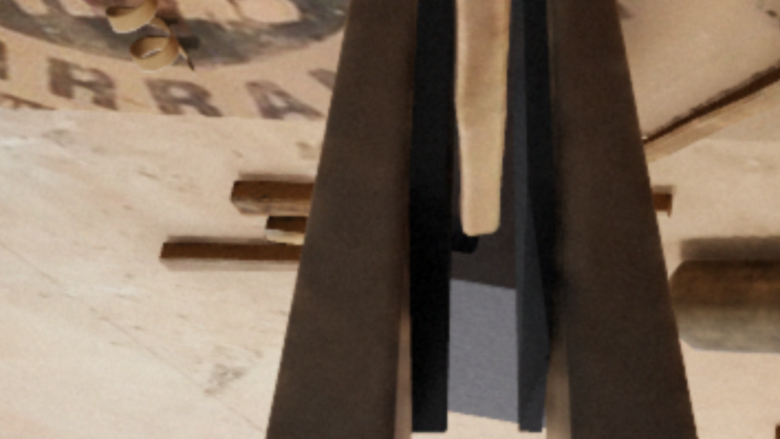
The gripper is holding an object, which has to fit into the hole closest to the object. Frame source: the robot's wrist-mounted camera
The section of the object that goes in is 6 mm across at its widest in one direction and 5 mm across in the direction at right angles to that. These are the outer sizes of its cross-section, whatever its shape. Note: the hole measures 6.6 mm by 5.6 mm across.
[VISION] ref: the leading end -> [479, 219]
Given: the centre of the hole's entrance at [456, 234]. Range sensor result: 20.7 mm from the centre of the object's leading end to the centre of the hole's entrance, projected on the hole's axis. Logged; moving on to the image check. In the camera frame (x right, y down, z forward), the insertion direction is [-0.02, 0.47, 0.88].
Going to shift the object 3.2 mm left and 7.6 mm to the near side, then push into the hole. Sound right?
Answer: No. That move goes the wrong way. Twist the object 20 degrees clockwise, as seen from its back end. Move the object 3.2 mm left and 7.6 mm to the far side. Then slide it straight in.
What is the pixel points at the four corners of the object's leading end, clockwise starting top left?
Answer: [459, 207], [494, 202], [499, 231], [463, 236]
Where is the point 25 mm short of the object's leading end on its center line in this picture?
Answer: [479, 135]
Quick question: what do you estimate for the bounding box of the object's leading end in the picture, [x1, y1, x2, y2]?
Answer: [459, 202, 499, 236]
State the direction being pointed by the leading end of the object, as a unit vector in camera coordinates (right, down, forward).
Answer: [-0.03, 0.46, 0.89]
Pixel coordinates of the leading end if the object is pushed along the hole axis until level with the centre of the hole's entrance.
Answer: [480, 280]
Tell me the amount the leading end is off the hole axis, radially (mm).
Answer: 8.2
